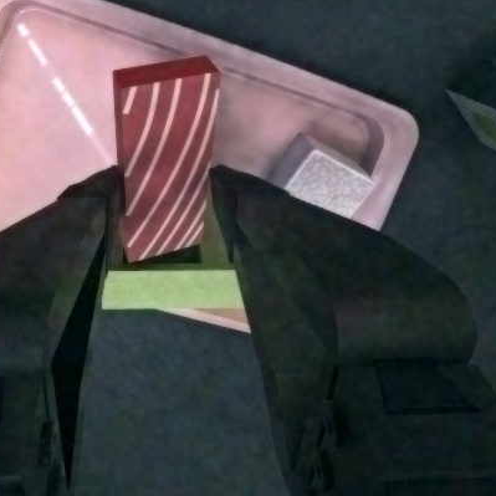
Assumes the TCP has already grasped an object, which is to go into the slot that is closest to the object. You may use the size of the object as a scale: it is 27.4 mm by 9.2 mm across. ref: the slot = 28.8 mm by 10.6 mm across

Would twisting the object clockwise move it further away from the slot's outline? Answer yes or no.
No
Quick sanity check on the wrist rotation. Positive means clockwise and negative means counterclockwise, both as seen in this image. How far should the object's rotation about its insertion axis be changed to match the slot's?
18°
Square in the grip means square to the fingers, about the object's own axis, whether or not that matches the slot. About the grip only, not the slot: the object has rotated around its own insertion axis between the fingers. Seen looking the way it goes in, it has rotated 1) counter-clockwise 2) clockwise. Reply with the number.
1
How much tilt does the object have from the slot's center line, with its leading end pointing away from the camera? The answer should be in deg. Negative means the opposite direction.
17
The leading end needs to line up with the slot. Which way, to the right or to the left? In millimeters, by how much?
left, 0.1 mm
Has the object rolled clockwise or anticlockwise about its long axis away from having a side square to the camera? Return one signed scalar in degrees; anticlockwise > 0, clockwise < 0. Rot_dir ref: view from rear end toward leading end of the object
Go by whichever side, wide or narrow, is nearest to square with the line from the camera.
21
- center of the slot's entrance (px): (161, 253)
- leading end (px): (161, 243)
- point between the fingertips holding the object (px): (165, 171)
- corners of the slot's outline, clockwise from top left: (122, 244), (199, 244), (202, 263), (120, 264)
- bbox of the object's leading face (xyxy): [121, 223, 201, 264]
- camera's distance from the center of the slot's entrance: 16.0 cm
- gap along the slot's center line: 3.9 mm
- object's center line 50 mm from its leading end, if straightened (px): (162, 112)
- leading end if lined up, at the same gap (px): (161, 244)
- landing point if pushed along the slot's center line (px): (161, 252)
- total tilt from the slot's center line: 17°
